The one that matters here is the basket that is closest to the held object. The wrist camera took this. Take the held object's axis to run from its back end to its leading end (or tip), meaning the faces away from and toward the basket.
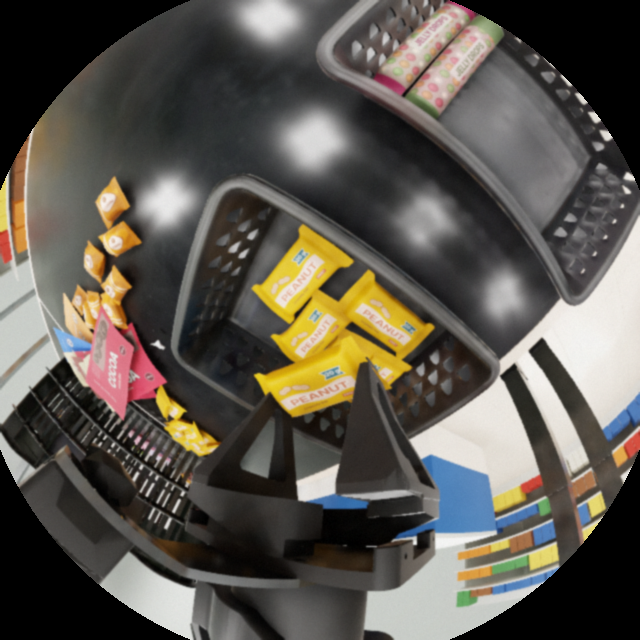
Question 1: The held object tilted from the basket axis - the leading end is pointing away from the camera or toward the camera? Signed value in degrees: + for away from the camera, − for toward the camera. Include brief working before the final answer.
Leading end at [318, 377]
10 mm back along its center line: [315, 389]
If it were straight, that would be at [314, 389]
The difference has a component of 0.1 px toward the camera
At about 1.14 px/mm, that's 0.1 / 1.14 = 0.1 mm
Its back end leans asin(0.1 / 10) = 1° that way, so its leading end points away from the camera
So: 1
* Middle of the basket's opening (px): [316, 373]
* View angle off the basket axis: 46°
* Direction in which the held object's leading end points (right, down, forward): [0.16, -0.51, 0.84]
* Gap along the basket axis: 3.2 mm
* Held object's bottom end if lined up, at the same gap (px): [314, 376]
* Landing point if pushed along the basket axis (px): [319, 373]
